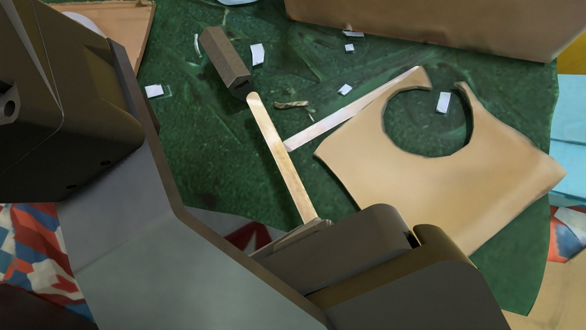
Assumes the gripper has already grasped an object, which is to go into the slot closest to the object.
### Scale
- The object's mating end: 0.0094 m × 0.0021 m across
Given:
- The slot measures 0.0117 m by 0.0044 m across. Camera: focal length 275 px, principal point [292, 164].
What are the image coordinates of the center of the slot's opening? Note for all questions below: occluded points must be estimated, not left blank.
[241, 85]
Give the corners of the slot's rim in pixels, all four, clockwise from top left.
[233, 87], [247, 79], [249, 82], [235, 91]
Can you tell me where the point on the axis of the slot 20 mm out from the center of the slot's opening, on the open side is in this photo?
[254, 106]
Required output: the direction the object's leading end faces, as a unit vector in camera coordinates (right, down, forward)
[-0.42, -0.86, 0.30]
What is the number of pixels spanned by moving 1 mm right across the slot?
1.4
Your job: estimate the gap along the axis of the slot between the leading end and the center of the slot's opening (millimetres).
10.4 mm
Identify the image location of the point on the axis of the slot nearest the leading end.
[248, 96]
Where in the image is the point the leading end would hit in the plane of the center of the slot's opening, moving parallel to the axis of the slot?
[243, 82]
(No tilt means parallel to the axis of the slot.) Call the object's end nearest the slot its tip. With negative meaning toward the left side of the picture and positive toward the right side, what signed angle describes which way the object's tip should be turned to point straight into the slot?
-6°
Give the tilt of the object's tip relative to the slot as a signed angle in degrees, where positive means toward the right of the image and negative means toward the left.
+6°
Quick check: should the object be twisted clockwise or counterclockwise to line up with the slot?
clockwise
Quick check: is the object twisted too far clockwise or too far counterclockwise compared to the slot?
counterclockwise
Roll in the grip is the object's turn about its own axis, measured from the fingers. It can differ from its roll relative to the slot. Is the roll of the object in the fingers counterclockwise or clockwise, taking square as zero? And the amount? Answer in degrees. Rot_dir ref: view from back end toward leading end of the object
Can't tell exactly from this view: somewhere between 8 degrees clockwise and 21 degrees counterclockwise. A closer look or another angle would help.
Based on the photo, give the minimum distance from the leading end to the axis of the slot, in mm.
2.6 mm
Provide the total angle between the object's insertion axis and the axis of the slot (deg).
6 degrees
